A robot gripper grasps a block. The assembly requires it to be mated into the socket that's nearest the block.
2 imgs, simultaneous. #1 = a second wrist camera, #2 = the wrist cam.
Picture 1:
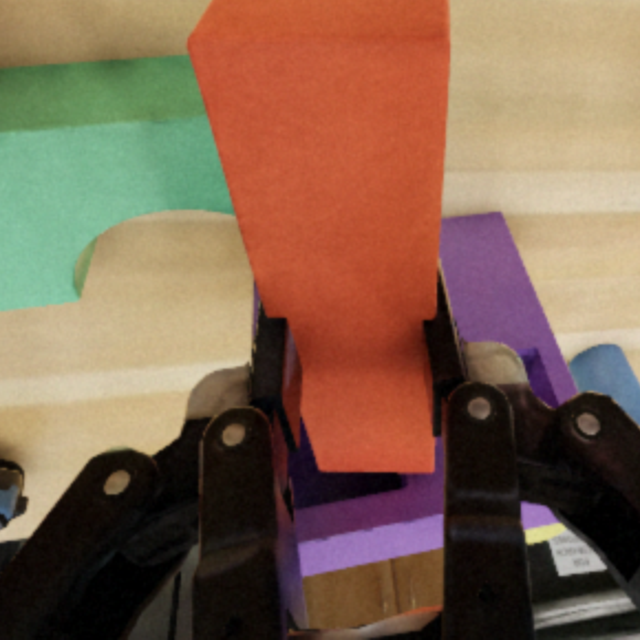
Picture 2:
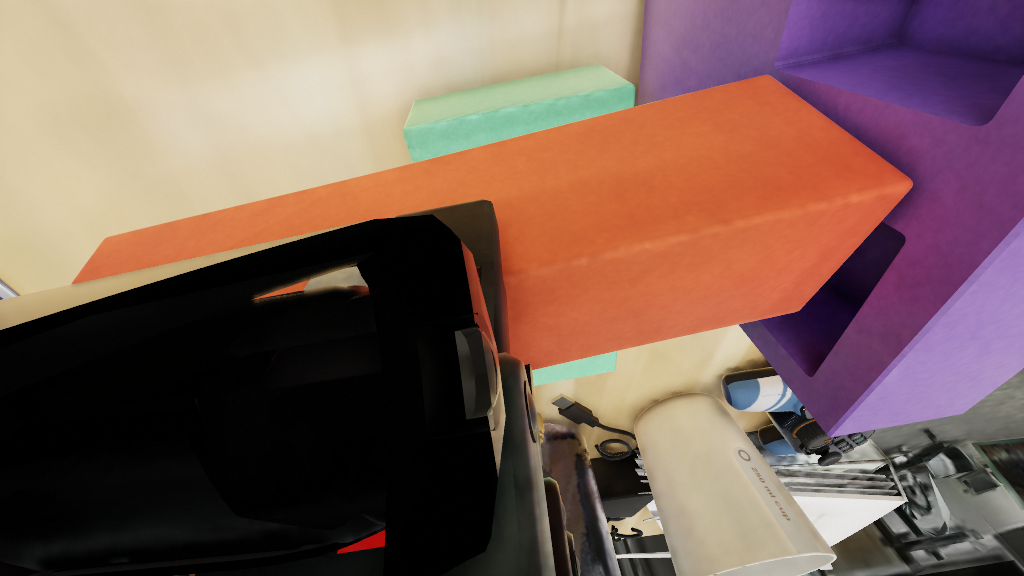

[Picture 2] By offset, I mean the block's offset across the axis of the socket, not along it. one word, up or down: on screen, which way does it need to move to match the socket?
down

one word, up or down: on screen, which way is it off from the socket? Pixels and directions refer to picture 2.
up

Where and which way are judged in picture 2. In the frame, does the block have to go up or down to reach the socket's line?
It has to go down in the frame.

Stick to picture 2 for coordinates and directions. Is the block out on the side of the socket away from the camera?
No

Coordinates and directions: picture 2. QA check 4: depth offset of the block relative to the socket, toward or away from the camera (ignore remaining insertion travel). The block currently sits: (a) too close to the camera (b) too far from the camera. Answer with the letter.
a

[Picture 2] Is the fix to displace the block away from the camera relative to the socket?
Yes

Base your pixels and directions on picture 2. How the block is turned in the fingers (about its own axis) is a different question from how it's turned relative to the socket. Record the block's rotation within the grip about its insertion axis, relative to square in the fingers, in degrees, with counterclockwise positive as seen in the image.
-8°

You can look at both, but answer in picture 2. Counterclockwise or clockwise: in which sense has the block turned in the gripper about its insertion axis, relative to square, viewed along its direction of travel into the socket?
Clockwise

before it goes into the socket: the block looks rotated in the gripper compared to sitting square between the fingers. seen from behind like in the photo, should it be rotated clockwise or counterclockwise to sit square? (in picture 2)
counterclockwise

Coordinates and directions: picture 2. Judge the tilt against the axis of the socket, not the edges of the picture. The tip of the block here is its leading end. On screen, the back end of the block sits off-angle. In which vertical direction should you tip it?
Up

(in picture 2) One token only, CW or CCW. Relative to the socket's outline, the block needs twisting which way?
CCW
